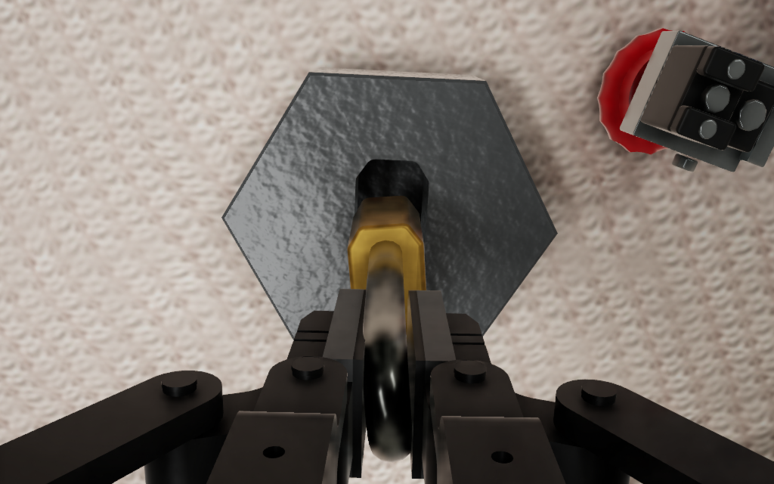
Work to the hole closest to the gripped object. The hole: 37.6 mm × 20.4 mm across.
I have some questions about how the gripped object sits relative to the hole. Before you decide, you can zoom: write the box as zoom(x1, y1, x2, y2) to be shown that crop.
zoom(220, 100, 580, 460)
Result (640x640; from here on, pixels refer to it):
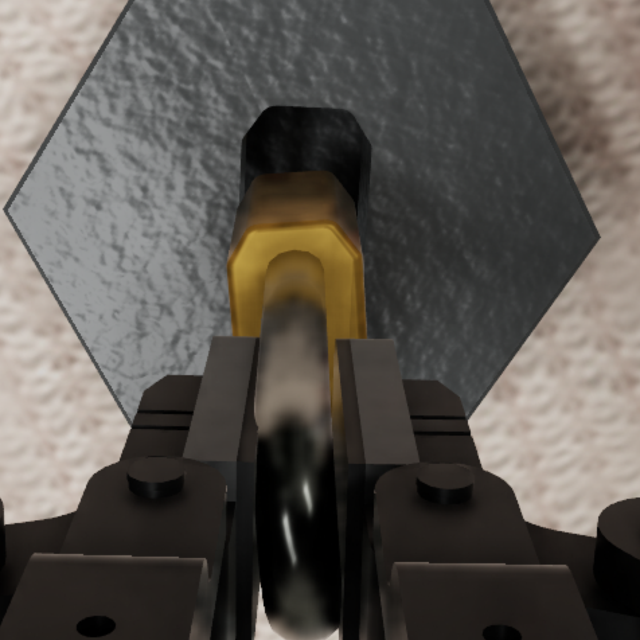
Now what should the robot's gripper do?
Turn the gripped object 6.6 degrees clockwise, as seen from its back end. Move the gripped object 8 mm toward the top of the picture. Then push it straight in.
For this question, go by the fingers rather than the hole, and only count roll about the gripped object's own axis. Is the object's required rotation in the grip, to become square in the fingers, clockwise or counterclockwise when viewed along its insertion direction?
Clockwise
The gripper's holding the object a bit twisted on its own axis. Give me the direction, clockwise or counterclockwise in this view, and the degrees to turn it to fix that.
Clockwise, 5.0°
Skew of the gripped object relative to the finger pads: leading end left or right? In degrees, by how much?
Left, 0.3 degrees
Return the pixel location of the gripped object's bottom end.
(300, 279)
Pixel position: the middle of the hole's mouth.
(302, 224)
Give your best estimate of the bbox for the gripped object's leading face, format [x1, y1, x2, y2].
[237, 169, 362, 384]
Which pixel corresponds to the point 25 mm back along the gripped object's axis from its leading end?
(300, 332)
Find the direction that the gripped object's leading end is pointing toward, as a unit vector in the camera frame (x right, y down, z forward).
[0.00, -0.28, 0.96]
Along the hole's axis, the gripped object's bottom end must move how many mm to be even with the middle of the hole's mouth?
Can't tell exactly when looking along the axis: probably 0 to 18 mm. A look from the side would settle it.
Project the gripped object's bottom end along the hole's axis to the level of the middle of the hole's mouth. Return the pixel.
(300, 275)
